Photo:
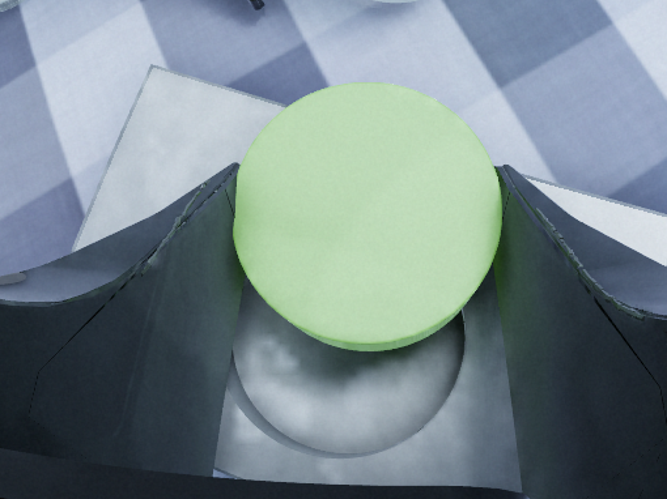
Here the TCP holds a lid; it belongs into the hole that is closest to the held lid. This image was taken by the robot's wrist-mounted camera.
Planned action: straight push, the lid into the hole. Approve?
No. Tilt the lid's tail end 5° to the left, pivoting on its leading end. Move the lid 7.2 mm to the left and 20.7 mm toward the bottom of the picture. Then push it straight in.
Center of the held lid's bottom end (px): [369, 232]
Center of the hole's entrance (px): [337, 333]
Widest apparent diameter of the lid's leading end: 237 px
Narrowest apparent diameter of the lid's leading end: 229 px
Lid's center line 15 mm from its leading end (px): [366, 215]
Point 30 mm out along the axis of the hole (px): [309, 320]
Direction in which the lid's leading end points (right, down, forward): [-0.02, 0.39, 0.92]
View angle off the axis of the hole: 10°
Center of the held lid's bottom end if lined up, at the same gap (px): [332, 331]
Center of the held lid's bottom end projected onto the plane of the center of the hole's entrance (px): [372, 237]
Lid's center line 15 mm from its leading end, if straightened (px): [360, 216]
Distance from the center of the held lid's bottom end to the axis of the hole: 21.9 mm
